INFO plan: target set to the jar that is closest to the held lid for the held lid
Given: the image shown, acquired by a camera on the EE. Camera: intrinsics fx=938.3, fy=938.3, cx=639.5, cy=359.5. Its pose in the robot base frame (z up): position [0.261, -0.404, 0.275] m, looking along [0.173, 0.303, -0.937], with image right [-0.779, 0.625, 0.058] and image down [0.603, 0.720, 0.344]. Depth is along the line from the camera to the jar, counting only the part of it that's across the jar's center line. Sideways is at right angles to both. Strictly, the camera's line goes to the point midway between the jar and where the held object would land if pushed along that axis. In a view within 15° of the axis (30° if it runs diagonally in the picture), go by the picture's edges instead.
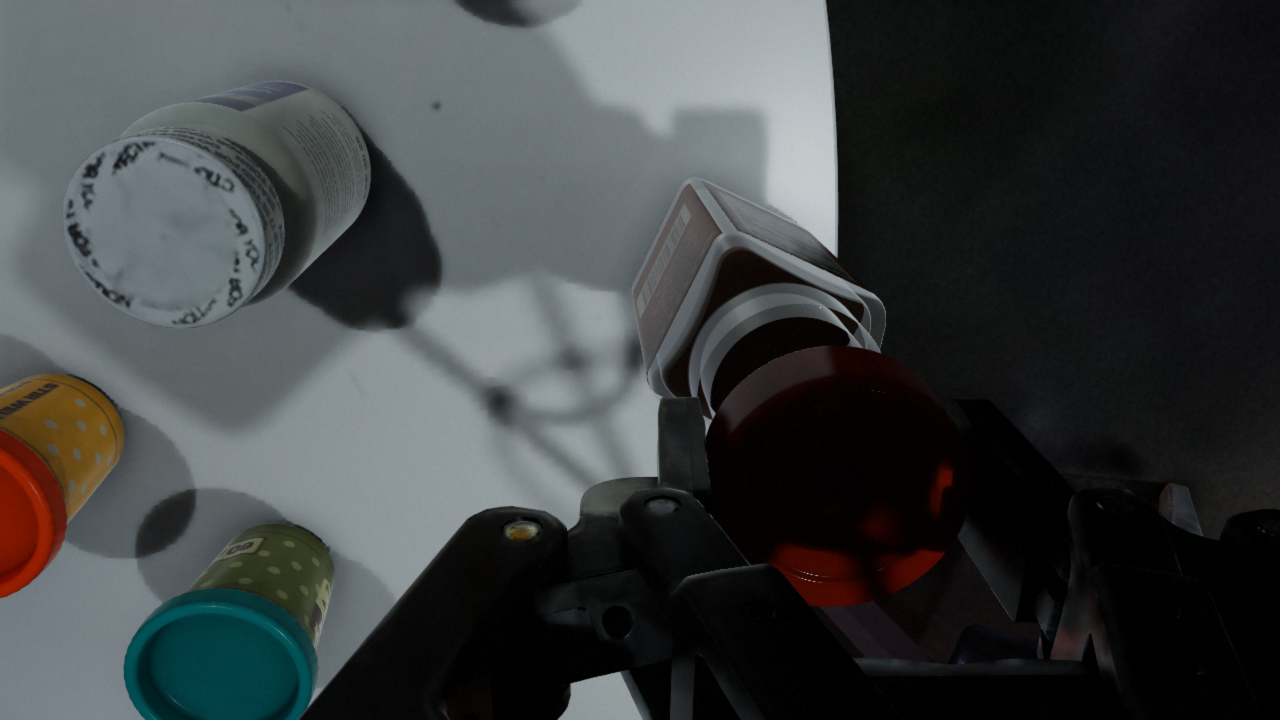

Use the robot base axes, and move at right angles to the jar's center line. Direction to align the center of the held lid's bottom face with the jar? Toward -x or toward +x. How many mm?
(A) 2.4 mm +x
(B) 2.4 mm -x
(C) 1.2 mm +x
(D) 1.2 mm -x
D
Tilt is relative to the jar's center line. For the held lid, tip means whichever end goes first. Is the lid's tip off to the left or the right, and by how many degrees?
The right, 3°
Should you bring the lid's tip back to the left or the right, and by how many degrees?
The left, 3°
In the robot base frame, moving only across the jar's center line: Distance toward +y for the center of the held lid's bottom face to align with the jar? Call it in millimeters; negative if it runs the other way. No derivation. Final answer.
-4.1
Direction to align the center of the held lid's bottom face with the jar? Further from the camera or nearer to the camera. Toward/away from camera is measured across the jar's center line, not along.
nearer
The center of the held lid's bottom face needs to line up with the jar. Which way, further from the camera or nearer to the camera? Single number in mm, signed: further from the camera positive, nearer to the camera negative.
-4.3
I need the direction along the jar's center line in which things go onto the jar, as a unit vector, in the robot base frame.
[0.00, 0.00, -1.00]
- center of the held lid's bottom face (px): [825, 460]
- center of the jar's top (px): [793, 397]
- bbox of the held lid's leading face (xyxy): [702, 345, 949, 565]
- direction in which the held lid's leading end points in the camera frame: [-0.01, -0.37, 0.93]
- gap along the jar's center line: 20.2 mm
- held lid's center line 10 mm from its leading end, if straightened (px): [839, 487]
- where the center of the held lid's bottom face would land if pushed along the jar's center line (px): [800, 415]
